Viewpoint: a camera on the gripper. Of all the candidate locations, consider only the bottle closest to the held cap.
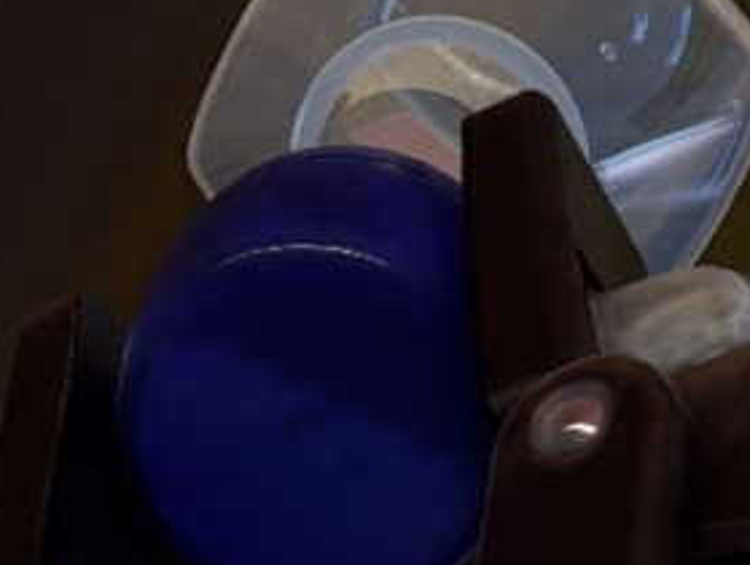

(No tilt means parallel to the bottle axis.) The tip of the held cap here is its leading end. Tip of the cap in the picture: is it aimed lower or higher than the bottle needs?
higher
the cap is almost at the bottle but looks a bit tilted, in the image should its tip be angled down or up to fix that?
its tip should be angled down.
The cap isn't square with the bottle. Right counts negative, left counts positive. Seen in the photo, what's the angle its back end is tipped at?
-4°
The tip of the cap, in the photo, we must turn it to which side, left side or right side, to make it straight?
right
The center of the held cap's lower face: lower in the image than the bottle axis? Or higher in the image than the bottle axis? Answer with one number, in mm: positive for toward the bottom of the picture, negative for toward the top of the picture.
0.1
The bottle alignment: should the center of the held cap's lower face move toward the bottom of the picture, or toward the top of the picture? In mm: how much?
up, 0.1 mm
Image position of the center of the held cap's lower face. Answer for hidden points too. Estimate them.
[352, 320]
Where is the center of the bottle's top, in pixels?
[409, 201]
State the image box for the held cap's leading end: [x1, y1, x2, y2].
[167, 140, 539, 495]
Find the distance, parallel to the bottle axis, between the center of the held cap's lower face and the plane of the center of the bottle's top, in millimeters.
46.6 mm
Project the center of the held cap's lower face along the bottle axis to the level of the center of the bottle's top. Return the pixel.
[440, 203]
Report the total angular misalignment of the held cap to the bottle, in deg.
8°
